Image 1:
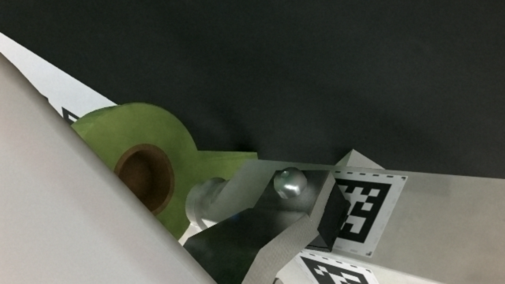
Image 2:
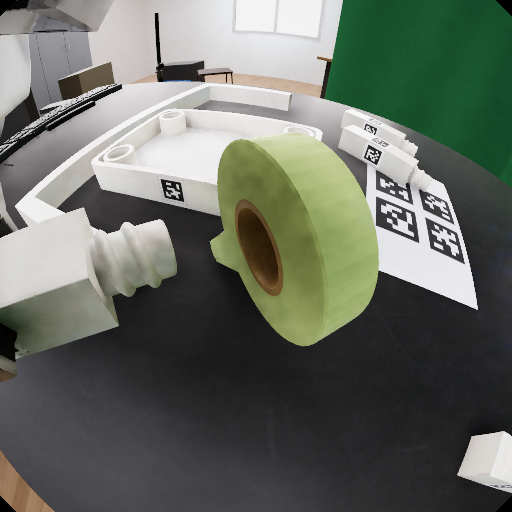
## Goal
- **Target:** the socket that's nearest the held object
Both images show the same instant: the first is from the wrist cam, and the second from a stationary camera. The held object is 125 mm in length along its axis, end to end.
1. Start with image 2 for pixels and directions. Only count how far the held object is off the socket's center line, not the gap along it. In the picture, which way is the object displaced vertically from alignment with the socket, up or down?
Up
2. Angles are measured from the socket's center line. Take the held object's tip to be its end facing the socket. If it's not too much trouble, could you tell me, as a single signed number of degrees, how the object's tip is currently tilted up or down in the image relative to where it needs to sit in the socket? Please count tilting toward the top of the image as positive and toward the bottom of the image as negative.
-3.0°
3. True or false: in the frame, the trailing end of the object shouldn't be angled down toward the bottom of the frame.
False
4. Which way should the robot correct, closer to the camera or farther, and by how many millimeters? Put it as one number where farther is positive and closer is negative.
-9 mm
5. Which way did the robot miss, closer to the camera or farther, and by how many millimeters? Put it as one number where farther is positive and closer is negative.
+9 mm
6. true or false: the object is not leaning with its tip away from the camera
false
